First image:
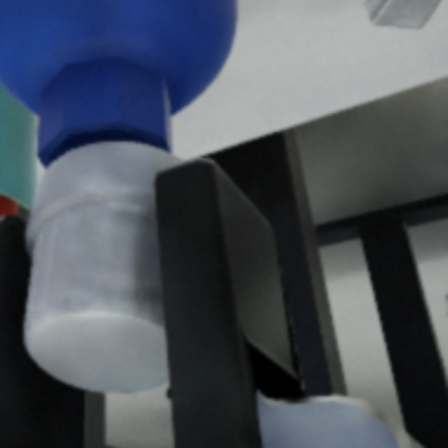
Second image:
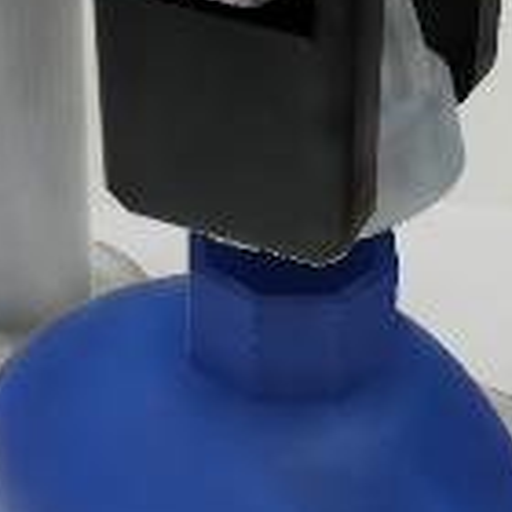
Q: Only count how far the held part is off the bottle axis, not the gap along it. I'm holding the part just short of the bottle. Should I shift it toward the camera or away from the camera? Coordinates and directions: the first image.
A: I should shift it toward the camera.
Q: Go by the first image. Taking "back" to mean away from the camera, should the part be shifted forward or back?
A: forward
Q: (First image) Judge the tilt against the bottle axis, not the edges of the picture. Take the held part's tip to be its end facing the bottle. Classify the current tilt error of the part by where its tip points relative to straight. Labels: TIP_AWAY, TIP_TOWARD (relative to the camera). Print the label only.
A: TIP_AWAY
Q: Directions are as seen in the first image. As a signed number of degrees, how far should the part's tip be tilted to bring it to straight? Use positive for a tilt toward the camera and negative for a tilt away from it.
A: +16°
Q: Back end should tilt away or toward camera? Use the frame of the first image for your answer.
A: away
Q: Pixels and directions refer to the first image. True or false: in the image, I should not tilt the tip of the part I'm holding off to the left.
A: False
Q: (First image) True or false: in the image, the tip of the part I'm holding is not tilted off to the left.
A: True
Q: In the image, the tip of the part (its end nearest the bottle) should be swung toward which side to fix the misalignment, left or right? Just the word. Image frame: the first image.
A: left
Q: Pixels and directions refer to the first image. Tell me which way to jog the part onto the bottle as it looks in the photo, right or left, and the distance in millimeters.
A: Left, 2.3 millimeters
